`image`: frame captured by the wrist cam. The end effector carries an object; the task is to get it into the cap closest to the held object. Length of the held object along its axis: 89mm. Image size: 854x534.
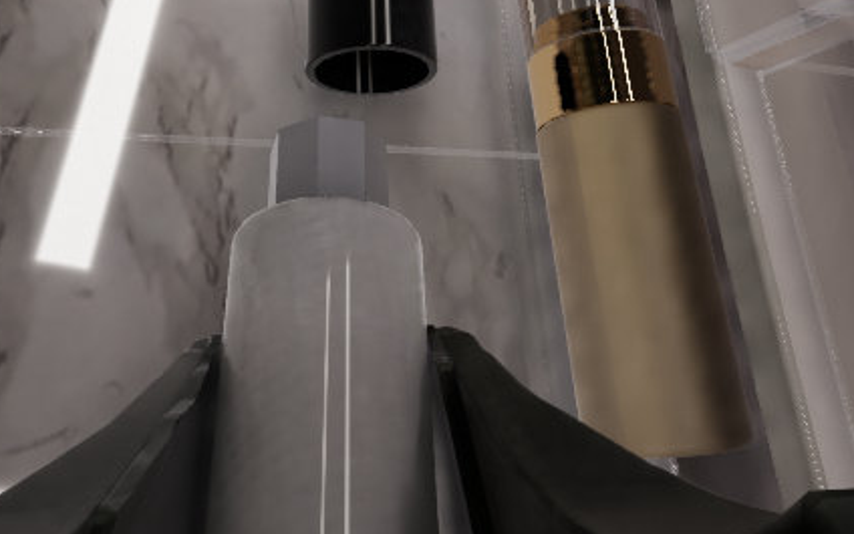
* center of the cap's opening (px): (372, 72)
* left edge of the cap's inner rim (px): (314, 73)
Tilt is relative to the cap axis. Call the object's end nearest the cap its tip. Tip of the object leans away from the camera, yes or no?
Yes
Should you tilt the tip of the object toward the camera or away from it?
toward
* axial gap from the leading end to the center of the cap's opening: 17.5 mm
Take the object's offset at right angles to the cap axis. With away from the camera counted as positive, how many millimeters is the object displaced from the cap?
-4.4 mm
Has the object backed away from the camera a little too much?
No
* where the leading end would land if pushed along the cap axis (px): (328, 65)
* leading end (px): (328, 147)
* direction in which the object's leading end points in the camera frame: [-0.03, -0.80, 0.60]
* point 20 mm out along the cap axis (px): (374, 164)
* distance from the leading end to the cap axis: 10.1 mm
